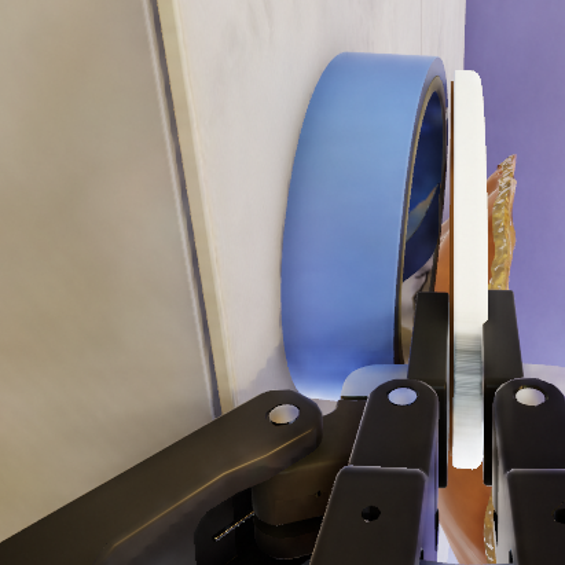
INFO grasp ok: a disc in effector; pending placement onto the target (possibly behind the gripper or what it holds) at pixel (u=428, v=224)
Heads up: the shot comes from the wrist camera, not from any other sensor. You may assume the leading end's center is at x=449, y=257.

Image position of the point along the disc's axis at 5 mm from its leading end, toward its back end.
x=468, y=258
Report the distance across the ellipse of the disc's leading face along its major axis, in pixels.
395
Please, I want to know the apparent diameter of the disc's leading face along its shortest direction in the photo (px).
2
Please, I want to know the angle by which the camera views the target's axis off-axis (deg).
83
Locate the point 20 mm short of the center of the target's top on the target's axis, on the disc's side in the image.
x=500, y=230
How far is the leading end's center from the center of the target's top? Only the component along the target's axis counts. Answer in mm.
6.6 mm
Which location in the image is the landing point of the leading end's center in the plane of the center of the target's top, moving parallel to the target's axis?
x=426, y=255
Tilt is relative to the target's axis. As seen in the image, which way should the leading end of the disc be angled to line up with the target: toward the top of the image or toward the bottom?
top
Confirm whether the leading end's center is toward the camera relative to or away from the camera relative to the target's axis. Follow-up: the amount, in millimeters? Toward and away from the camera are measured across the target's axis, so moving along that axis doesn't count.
Hard to tell from this view: probably between 3.0 mm toward and 10.0 mm away. A closer look or another angle would help.
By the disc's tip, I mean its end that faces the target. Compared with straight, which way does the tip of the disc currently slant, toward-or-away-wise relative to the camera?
Toward the camera
